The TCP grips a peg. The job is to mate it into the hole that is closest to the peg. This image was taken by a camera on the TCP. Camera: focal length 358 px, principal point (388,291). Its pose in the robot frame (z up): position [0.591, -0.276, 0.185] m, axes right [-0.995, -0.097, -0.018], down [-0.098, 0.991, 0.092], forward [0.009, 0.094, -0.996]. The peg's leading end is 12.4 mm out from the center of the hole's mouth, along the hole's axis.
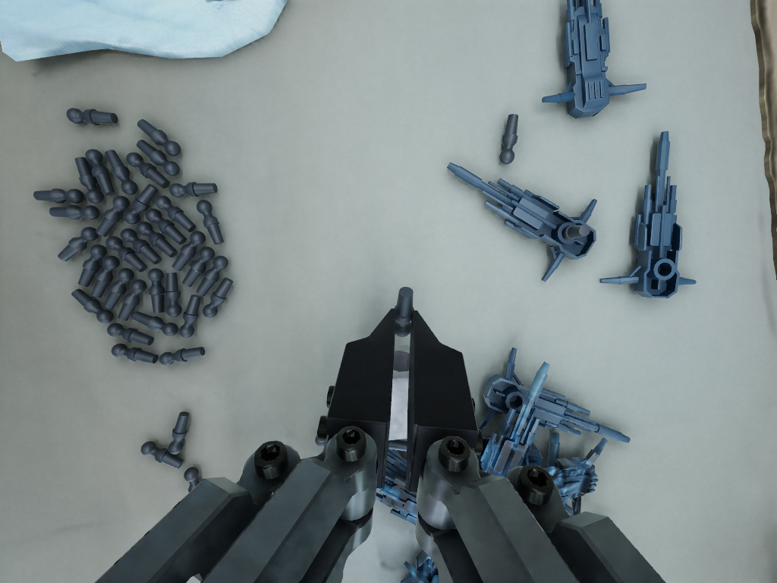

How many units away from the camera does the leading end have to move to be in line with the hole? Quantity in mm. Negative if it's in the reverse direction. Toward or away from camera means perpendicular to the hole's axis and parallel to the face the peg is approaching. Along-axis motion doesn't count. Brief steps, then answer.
Leading end at (401,333), hole at (399,360)
Gap along the axis ≈ 12.4 mm
Pushed straight in, it lands at (398,359)
Its miss has a component of 1.3 px away from the camera
Scale that way ≈ 1.6 px/mm
Offset = 1.3 / 1.6 = 0.8 mm
Answer: -0.8
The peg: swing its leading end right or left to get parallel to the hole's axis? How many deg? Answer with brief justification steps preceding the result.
Leading end at (401,333)
20 mm back along its center line: (405,298)
If it were straight, that would be at (407,285)
The difference has a component of 0.3 px left
At about 2.91 px/mm, that's 0.3 / 2.91 = 0.1 mm
Its back end leans asin(0.1 / 20) = 0° that way
Answer: 0 degrees
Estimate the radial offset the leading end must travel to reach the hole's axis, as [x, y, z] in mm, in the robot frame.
[-0.5, 0.3, 0.7]
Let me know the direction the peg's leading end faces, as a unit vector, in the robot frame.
[-0.02, 0.74, -0.67]
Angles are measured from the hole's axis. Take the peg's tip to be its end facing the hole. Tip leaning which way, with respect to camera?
Away from the camera.
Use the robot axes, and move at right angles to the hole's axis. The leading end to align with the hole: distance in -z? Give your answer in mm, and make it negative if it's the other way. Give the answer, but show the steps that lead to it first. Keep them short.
Move right ≈ 0.5 mm, along [-1.00, 0.02, 0.05]
Move away from the camera ≈ -0.8 mm, along [-0.05, -0.38, -0.93]
z: 0.5 × 0.05 + -0.8 × -0.93 = 0.8 mm
Answer: -0.8
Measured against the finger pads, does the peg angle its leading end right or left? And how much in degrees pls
0 degrees
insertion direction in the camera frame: [-0.08, 0.88, 0.46]
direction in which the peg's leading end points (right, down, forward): [-0.04, 0.67, 0.74]
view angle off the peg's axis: 36 degrees
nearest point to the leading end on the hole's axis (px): (402,334)
